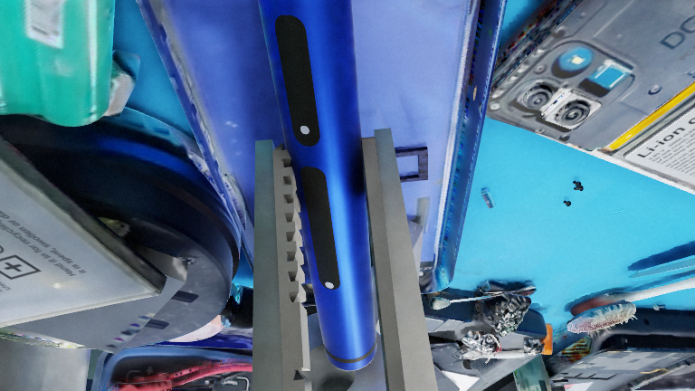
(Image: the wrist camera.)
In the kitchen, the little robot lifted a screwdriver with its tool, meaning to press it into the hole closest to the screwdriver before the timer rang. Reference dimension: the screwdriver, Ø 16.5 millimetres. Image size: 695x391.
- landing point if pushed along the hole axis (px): [351, 354]
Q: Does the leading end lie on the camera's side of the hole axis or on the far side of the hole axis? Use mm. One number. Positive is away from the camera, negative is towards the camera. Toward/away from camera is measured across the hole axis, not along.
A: 3.0
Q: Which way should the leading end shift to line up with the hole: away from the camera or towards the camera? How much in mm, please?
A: 3.0 mm towards
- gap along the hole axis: 4.2 mm
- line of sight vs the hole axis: 18.6 degrees
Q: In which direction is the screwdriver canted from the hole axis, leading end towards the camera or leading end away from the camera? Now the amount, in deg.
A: 12.6 degrees towards
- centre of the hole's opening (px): [328, 369]
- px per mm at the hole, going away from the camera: 3.1
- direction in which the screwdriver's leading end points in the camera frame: [0.08, 0.75, 0.66]
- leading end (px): [351, 349]
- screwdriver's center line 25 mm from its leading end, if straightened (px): [345, 318]
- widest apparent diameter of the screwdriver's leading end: 51 px
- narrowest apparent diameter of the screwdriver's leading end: 45 px
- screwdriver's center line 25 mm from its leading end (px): [344, 300]
